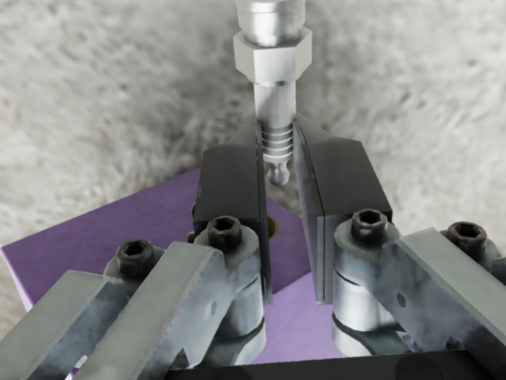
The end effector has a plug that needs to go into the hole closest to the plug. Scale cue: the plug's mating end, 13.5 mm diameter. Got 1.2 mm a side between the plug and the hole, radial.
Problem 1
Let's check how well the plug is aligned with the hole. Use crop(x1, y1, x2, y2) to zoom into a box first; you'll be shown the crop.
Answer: crop(90, 0, 370, 280)
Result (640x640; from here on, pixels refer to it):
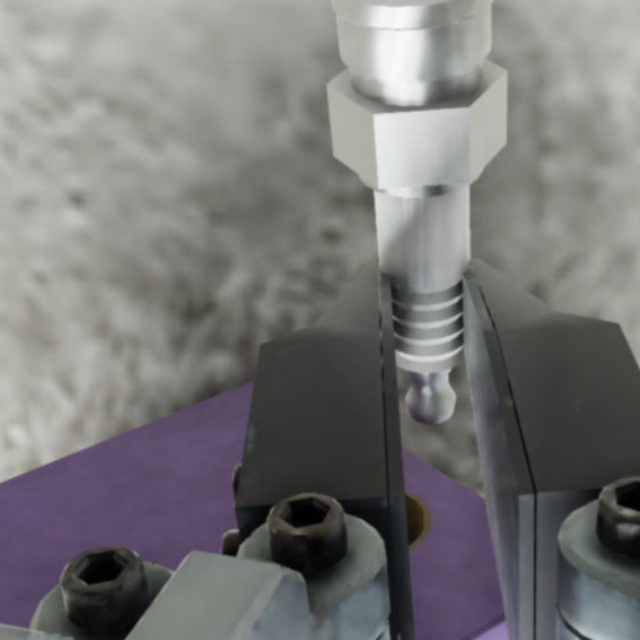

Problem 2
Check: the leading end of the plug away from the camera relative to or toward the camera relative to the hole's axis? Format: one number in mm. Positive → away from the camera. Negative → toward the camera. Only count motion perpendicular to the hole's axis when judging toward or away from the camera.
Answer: +2.0

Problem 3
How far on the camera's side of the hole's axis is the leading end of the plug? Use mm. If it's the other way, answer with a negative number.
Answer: -2.0

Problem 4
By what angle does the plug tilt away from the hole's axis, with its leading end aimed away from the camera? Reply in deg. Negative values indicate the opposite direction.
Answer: +9

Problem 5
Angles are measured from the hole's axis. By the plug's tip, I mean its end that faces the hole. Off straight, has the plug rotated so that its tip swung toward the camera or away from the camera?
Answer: Away from the camera

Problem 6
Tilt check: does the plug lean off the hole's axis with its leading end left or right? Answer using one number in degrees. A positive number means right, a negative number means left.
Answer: +1

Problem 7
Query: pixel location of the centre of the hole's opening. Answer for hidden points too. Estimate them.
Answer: (365, 521)

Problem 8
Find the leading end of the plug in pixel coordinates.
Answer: (431, 410)

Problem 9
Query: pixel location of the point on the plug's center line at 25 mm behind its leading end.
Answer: (423, 239)

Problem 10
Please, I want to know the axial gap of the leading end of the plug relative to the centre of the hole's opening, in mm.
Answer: 15.5

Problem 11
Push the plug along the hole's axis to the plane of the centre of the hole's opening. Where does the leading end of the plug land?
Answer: (434, 509)

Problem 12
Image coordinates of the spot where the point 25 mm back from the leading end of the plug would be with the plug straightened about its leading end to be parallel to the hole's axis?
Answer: (425, 224)

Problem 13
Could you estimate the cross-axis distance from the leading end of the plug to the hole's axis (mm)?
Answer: 9.5
